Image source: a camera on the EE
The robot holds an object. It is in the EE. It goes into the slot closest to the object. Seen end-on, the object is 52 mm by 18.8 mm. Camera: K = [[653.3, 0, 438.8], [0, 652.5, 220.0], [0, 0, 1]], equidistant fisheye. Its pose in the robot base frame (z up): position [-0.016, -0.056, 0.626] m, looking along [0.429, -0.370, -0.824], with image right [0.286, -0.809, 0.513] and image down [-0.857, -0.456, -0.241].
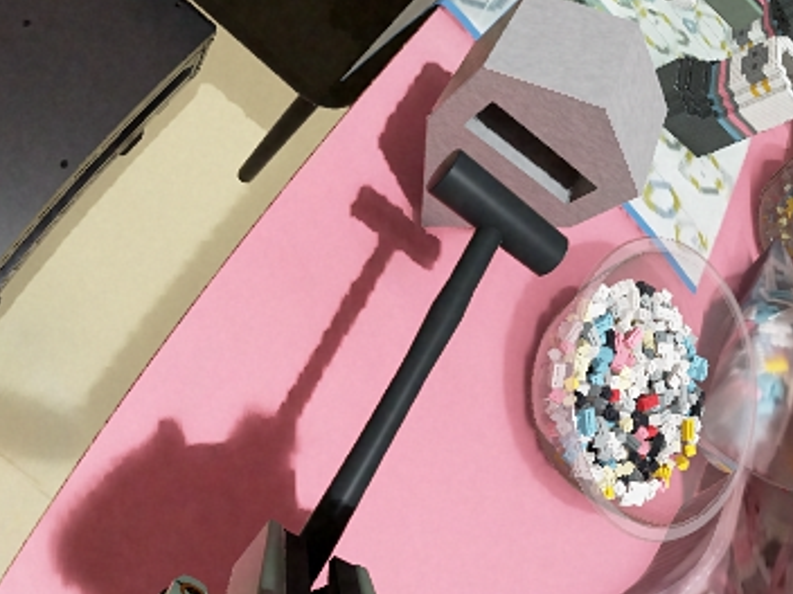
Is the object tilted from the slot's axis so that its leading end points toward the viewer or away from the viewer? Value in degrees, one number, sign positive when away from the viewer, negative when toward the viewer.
-4
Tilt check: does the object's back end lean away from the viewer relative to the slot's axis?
yes
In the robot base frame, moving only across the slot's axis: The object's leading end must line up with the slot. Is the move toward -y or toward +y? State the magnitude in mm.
-y, 7.8 mm
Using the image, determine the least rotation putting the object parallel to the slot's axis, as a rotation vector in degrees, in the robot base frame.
[1, 4, 1]
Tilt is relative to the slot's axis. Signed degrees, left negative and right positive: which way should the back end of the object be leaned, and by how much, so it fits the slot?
+2°
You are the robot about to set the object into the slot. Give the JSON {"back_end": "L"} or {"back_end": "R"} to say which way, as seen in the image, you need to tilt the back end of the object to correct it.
{"back_end": "R"}
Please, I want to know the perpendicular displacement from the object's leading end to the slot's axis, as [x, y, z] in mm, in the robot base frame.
[-1.3, -7.8, -14.7]
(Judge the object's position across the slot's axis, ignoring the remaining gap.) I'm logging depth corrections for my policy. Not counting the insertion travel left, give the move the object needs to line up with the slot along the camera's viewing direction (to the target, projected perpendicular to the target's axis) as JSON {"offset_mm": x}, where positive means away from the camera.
{"offset_mm": 16.6}
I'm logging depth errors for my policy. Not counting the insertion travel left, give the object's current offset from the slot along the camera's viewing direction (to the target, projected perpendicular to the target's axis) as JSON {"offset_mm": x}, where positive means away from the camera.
{"offset_mm": -16.6}
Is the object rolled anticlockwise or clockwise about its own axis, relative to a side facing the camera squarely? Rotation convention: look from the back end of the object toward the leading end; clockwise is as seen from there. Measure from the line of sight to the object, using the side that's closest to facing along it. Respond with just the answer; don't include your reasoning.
clockwise
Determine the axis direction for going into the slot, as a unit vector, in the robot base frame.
[0.99, -0.16, 0.00]
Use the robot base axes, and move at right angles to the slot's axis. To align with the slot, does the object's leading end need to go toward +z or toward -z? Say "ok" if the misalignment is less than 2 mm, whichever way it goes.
-z
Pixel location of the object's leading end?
(510, 194)
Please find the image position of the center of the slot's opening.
(531, 156)
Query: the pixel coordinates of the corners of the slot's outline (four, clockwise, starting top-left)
(463, 125), (492, 100), (599, 187), (565, 205)
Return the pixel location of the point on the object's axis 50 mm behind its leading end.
(446, 312)
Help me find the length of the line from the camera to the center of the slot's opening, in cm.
26.4 cm
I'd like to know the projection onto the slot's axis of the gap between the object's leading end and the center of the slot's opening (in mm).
32.3 mm
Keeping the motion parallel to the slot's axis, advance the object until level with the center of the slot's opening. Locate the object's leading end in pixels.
(540, 131)
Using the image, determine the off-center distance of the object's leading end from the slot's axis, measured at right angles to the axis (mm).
16.7 mm
